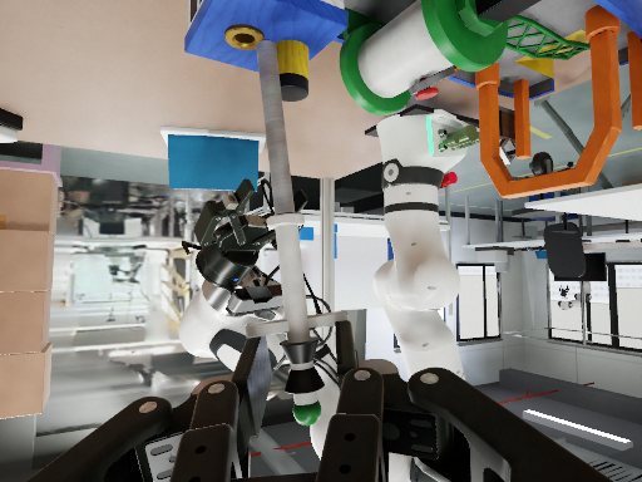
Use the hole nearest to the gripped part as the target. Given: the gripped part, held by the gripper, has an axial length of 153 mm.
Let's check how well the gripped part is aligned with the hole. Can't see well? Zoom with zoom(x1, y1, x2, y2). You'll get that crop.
zoom(220, 0, 350, 130)
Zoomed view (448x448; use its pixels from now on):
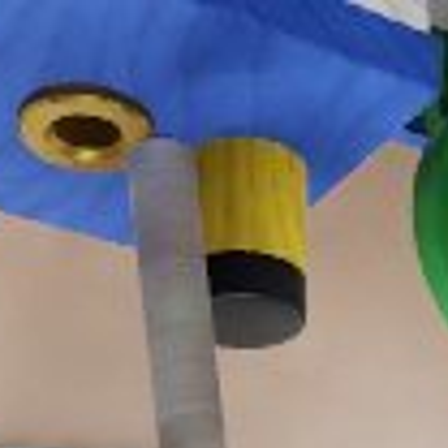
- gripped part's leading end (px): (157, 142)
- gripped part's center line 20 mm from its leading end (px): (176, 305)
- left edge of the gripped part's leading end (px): (126, 143)
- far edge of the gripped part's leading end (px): (156, 159)
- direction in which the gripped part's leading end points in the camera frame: [-0.12, -0.99, 0.06]
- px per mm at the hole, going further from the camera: 4.4
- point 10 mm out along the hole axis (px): (85, 215)
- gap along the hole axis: 5.9 mm
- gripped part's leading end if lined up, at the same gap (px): (86, 183)
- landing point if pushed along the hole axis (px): (158, 94)
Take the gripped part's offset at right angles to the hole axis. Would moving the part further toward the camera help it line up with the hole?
No
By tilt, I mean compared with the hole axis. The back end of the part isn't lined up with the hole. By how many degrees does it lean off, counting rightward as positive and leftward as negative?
+6.9°
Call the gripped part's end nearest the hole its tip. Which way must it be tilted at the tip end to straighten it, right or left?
right
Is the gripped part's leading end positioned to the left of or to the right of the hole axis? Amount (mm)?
8.5 mm right
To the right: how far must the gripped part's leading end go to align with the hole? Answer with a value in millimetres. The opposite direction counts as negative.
-8.5
